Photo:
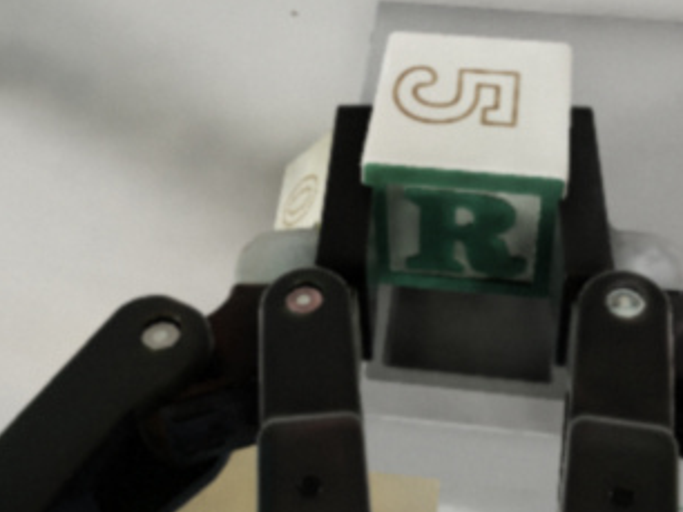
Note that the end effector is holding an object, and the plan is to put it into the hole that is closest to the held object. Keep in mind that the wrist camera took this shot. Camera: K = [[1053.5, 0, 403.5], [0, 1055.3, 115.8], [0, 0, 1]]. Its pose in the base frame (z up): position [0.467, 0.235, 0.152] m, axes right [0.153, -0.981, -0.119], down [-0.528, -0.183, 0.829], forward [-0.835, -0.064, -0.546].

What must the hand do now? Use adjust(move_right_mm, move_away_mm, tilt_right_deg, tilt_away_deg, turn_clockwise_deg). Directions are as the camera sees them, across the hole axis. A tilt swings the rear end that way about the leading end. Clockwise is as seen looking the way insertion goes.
adjust(1.6, -4.9, 0, -12, 0)
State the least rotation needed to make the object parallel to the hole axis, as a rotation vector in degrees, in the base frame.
[2, -11, -1]
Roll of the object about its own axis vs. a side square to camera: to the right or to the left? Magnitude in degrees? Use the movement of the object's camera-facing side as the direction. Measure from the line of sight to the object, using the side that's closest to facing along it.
left, 4°
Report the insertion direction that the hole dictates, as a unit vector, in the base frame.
[-0.98, -0.19, 0.00]
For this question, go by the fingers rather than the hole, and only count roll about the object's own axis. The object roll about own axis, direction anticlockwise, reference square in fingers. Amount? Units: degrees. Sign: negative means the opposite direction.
-5
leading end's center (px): (467, 222)
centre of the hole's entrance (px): (474, 295)
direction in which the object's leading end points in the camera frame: [0.03, 0.71, 0.70]
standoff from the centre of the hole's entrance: 19.6 mm
